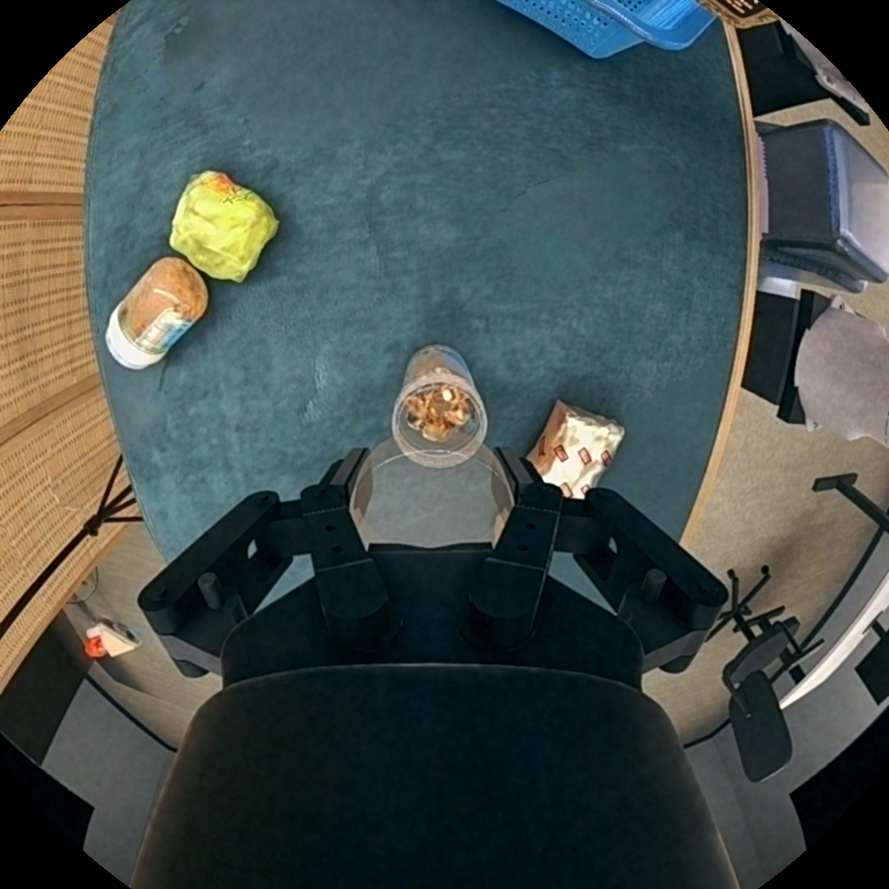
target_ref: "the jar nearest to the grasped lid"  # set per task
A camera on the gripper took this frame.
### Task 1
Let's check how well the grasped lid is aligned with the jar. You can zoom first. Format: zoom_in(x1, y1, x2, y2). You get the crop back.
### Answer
zoom_in(280, 270, 590, 580)
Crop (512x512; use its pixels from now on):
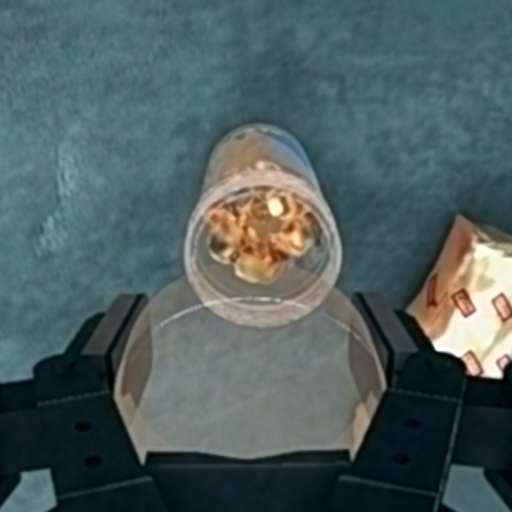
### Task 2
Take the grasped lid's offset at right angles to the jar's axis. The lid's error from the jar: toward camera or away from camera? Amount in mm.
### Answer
Toward camera, 9.1 mm.
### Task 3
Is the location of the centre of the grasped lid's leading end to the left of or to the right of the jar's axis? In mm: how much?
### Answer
Left, 4.4 mm
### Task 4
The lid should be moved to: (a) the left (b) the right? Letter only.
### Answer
b
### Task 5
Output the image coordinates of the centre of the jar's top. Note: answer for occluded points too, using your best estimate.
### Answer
(262, 258)
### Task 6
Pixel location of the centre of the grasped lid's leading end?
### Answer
(250, 375)
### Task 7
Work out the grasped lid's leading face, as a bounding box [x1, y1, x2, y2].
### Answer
[124, 260, 374, 468]
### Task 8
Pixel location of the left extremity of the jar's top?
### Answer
(183, 260)
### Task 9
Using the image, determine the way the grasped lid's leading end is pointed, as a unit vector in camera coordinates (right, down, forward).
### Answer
[-0.04, -0.44, 0.90]
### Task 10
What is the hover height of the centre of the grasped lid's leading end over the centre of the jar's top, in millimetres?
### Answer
86.3 mm
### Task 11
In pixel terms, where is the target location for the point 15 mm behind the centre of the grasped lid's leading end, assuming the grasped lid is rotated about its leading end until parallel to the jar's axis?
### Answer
(250, 417)
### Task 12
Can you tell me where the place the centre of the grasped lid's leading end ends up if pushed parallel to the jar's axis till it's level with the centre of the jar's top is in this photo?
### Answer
(249, 234)
